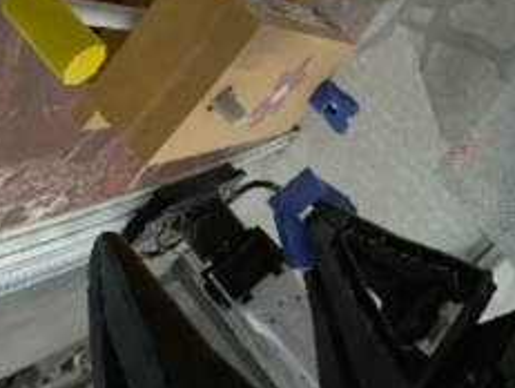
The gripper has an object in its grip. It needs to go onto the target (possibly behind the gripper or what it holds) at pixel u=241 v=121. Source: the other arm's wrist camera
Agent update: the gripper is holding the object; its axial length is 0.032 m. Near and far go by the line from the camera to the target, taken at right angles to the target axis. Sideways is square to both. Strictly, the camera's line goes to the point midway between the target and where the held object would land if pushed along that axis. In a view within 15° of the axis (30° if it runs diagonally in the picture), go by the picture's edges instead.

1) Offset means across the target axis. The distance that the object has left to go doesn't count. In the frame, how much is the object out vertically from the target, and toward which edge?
3.2 mm, toward the bottom edge

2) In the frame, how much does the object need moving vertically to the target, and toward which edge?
3.2 mm, toward the top edge

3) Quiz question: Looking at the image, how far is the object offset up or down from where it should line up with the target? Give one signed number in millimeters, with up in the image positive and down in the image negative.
-3.2 mm

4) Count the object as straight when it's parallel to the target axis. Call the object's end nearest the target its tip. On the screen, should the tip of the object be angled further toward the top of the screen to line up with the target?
No

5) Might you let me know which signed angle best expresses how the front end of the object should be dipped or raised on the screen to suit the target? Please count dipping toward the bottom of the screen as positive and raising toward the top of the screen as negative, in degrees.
+5°

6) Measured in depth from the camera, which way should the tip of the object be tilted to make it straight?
Away from the camera

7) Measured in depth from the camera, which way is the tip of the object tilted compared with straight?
Toward the camera
